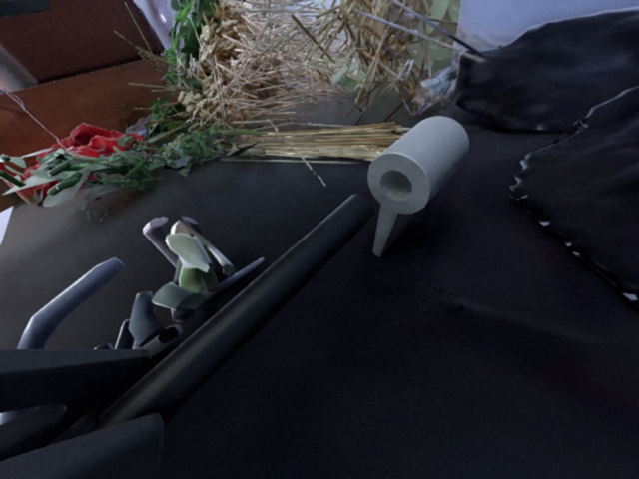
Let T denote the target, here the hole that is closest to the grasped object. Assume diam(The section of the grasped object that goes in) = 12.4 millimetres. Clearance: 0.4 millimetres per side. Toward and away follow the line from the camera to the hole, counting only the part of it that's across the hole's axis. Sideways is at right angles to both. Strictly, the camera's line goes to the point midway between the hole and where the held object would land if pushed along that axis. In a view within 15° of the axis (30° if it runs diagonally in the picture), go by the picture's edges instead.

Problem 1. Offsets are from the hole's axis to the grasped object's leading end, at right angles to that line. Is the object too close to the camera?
No.
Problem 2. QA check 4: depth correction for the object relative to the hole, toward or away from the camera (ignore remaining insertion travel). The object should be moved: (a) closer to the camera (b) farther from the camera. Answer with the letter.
a
